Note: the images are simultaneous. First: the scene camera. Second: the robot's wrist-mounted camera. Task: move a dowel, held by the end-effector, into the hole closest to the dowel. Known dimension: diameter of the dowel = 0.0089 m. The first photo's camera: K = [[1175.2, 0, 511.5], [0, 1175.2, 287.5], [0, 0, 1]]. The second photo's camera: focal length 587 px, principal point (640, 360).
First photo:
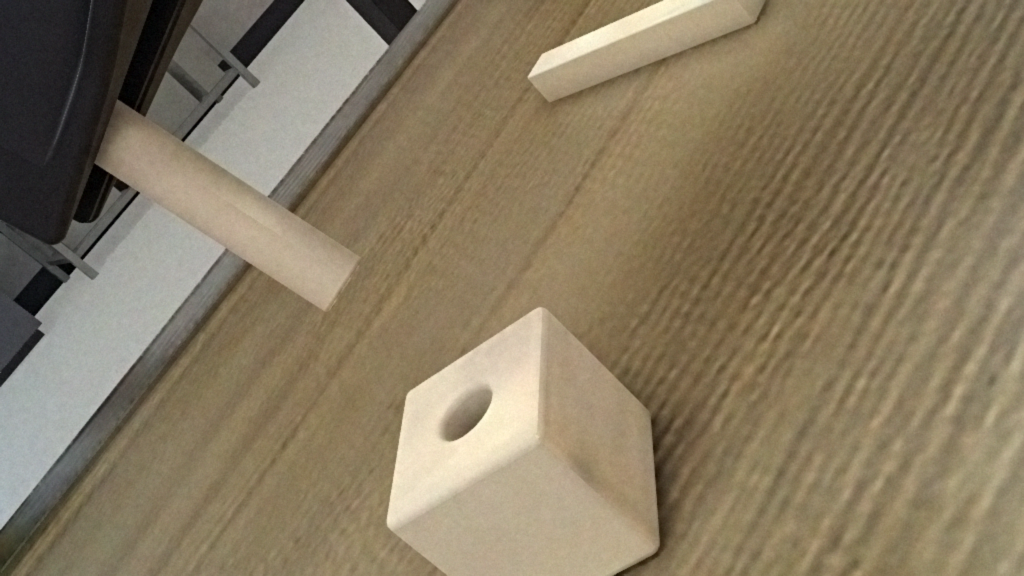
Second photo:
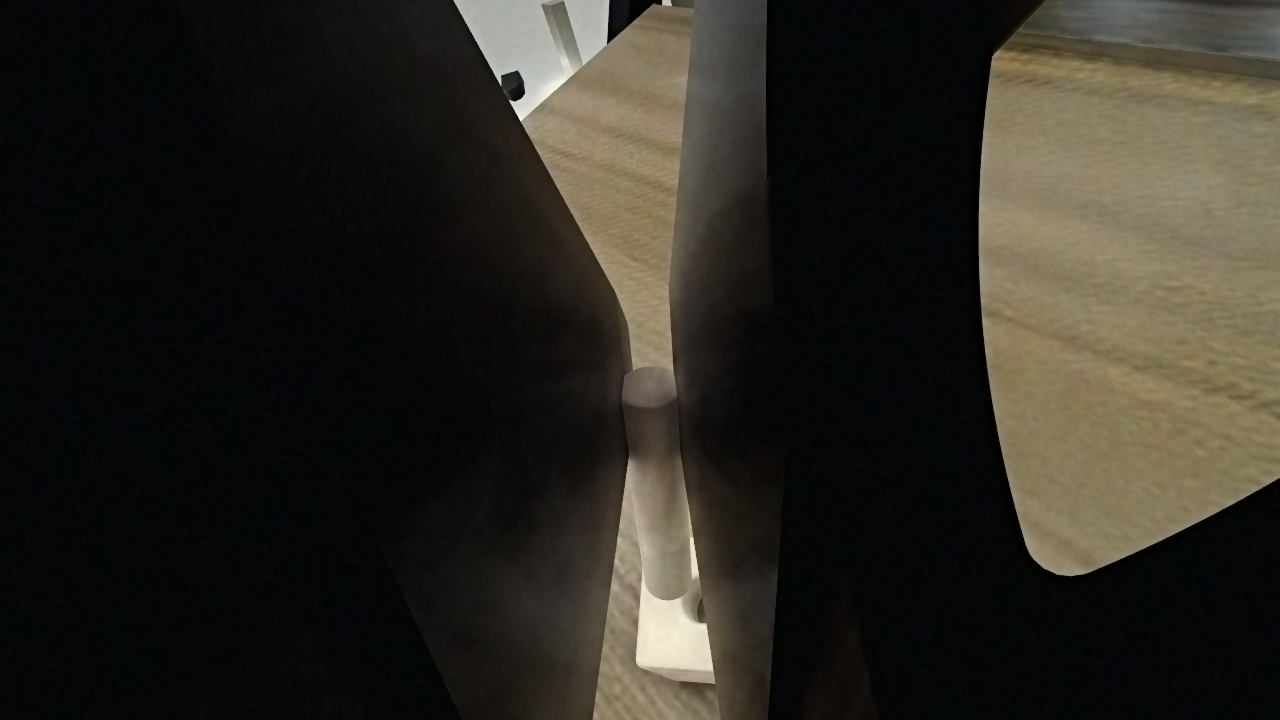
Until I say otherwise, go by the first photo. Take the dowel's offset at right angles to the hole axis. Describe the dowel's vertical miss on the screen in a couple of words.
Too far up
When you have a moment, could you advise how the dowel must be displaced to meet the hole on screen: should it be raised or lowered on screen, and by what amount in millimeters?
Lowered, 1.9 mm
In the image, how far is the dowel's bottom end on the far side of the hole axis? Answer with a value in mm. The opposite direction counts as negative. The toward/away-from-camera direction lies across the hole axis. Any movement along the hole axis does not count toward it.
-0.6
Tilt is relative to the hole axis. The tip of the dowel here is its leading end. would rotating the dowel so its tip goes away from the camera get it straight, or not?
yes
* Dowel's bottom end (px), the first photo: (345, 286)
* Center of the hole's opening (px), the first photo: (463, 410)
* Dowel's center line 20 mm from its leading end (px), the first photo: (220, 205)
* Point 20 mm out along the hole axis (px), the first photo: (369, 326)
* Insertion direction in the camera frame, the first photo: [0.64, 0.64, 0.43]
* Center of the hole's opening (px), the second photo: (701, 599)
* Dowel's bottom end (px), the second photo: (668, 579)
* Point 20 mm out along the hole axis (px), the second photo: (676, 577)
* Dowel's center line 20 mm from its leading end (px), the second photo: (661, 512)
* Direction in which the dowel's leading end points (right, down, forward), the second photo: [0.08, 0.78, 0.61]
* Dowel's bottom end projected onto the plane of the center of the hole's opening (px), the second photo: (704, 608)
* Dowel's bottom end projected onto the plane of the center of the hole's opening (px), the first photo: (473, 402)
